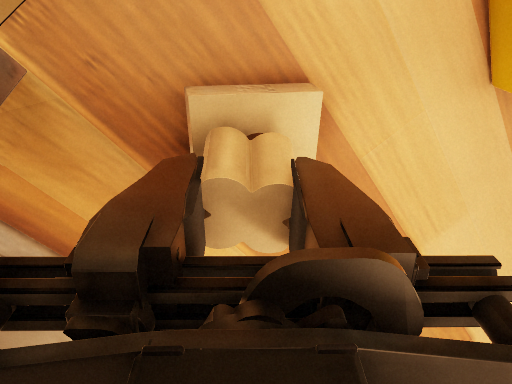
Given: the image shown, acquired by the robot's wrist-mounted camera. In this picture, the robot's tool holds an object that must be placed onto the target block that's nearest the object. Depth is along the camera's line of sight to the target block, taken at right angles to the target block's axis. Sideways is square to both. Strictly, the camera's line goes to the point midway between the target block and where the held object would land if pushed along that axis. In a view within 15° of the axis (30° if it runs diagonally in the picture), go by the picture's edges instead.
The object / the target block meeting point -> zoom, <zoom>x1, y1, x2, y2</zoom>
<zoom>60, 20, 370, 330</zoom>
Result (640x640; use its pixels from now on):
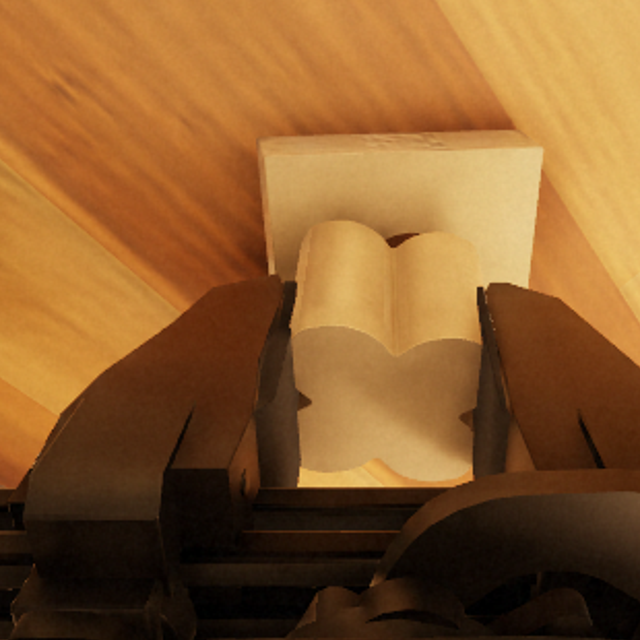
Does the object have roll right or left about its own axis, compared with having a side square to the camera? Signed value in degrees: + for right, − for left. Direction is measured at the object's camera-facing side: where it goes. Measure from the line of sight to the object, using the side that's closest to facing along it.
+8.2
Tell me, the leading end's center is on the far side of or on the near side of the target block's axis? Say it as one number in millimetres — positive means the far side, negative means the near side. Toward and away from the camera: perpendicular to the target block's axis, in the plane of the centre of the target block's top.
-3.1
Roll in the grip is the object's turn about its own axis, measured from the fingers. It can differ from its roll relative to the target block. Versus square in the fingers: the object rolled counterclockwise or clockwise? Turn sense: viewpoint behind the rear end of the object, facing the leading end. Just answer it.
Clockwise
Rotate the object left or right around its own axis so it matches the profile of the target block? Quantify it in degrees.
6.8 degrees left
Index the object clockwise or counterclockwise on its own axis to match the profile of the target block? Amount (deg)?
6.8 degrees counterclockwise
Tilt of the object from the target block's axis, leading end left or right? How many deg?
14.8 degrees right
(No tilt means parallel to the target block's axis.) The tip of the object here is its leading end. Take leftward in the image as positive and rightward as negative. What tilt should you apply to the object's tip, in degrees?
14.8°
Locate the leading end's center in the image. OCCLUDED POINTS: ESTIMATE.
(384, 296)
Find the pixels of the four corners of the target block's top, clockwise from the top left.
(263, 158), (546, 137), (518, 376), (284, 411)
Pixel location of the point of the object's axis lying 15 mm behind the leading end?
(385, 356)
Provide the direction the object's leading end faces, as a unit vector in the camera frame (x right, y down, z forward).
[-0.03, -0.61, 0.79]
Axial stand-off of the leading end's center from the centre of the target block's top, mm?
5.3 mm
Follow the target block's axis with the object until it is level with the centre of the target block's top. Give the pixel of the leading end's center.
(376, 281)
